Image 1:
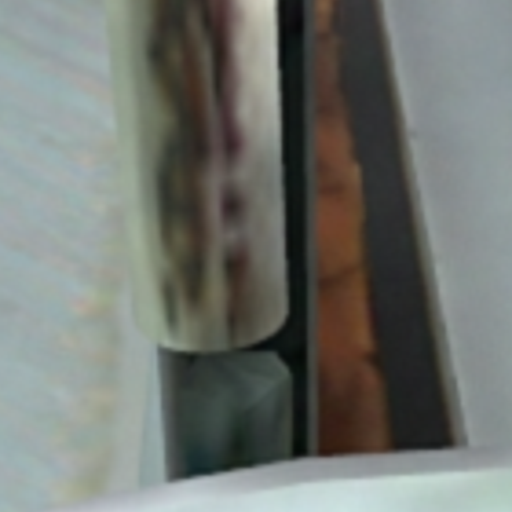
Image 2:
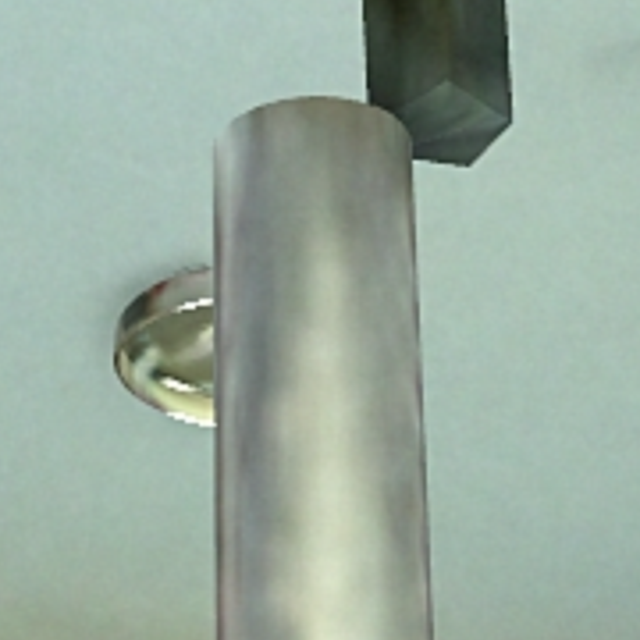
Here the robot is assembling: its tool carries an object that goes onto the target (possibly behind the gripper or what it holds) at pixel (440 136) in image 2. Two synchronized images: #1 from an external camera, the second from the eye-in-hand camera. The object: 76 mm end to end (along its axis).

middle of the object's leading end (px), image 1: (210, 312)
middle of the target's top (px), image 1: (233, 370)
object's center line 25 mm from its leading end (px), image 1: (192, 20)
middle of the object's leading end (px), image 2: (311, 152)
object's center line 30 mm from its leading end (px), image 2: (323, 607)
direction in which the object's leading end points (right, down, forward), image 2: [0.00, -0.94, 0.34]
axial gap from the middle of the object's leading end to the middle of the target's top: 0.09 cm
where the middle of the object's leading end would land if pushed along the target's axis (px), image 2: (311, 139)
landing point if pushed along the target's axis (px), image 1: (211, 322)
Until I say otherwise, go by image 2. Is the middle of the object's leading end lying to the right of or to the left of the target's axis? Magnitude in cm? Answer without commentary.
left, 0.79 cm
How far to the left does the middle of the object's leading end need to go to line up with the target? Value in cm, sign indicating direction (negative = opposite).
-0.79
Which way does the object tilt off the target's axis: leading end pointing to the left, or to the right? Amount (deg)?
left, 1°
